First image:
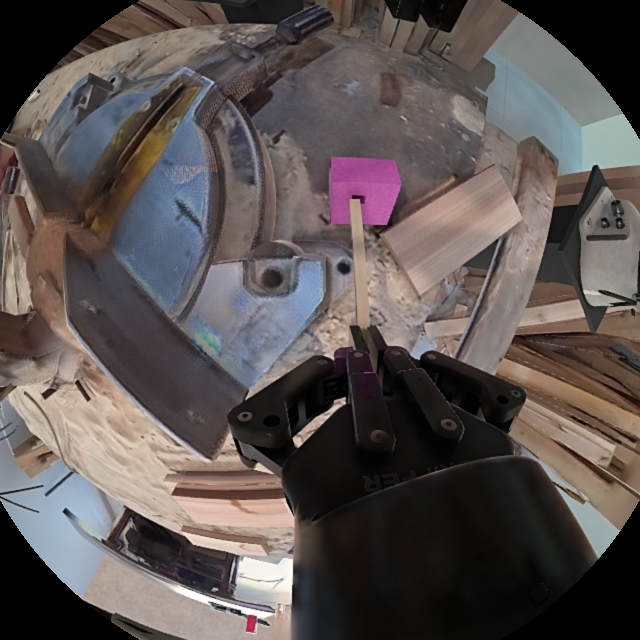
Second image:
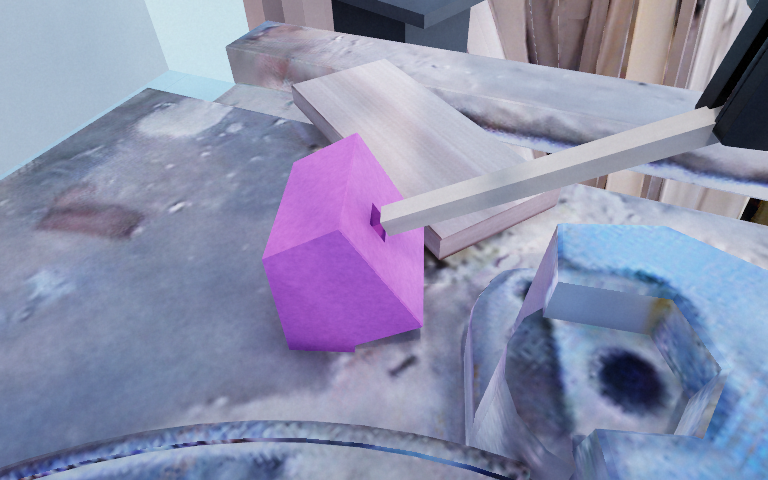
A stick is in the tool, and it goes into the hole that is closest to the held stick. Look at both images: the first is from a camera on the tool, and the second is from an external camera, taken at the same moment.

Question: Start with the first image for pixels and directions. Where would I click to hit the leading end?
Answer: [354, 201]
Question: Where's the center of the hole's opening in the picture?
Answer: [358, 199]
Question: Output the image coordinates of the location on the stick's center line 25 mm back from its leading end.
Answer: [356, 228]
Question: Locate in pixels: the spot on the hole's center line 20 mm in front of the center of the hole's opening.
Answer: [360, 218]
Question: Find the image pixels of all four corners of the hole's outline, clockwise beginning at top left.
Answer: [352, 195], [366, 195], [364, 203], [351, 203]
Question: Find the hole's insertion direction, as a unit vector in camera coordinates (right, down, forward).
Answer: [-0.01, -0.97, 0.24]
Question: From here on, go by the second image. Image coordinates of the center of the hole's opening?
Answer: [378, 222]
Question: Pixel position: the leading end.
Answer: [385, 221]
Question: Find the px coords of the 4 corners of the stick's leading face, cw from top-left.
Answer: [381, 206], [389, 220], [388, 236], [380, 222]
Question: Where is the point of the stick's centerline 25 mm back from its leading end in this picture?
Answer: [455, 200]
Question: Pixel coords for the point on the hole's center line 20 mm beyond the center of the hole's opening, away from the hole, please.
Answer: [429, 202]
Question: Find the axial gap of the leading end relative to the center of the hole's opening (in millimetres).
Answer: 4.5 mm
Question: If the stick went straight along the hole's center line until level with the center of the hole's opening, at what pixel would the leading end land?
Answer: [373, 225]
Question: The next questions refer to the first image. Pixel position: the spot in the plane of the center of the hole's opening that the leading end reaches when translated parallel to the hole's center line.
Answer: [353, 197]
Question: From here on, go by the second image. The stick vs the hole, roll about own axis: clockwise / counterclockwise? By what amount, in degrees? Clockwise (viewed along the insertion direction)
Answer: counterclockwise, 1 degree
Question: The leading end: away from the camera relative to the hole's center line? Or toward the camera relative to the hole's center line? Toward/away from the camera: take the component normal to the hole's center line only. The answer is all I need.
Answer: toward
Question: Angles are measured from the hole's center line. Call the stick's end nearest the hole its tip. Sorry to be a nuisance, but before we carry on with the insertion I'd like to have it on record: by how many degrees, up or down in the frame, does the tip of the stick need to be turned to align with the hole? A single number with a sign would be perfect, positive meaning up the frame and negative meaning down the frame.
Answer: -4°
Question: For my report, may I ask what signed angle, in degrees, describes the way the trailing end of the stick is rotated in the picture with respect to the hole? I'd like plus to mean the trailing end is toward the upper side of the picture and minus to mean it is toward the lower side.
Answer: -4°
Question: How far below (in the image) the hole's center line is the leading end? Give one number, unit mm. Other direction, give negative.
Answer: 0.5
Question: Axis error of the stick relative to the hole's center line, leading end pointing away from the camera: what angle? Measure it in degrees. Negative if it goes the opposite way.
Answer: -4
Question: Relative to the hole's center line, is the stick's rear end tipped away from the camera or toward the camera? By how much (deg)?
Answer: away, 4 degrees
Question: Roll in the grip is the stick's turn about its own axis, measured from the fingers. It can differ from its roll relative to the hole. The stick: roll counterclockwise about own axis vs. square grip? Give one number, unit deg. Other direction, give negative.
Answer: 2
